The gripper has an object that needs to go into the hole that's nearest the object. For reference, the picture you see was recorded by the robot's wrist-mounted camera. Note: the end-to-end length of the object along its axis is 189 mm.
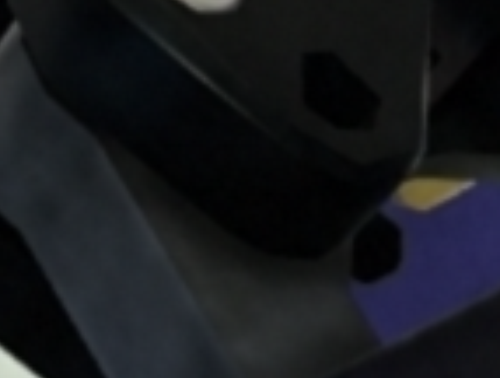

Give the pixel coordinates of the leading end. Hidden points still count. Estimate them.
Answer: (393, 201)
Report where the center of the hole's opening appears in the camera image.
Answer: (366, 244)
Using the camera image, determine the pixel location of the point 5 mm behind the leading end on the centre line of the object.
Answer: (405, 194)
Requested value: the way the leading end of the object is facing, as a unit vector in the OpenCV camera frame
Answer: [-0.50, 0.29, 0.82]
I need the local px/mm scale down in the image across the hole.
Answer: 6.0
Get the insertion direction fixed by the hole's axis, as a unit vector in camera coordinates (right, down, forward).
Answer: [-0.47, 0.32, 0.82]
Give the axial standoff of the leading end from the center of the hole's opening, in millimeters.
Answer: 12.1
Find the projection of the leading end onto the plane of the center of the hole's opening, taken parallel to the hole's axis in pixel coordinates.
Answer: (367, 220)
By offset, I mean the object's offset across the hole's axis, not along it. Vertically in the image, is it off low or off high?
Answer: High
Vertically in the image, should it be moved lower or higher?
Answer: Lower
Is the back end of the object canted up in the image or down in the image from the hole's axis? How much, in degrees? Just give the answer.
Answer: 1 degree down
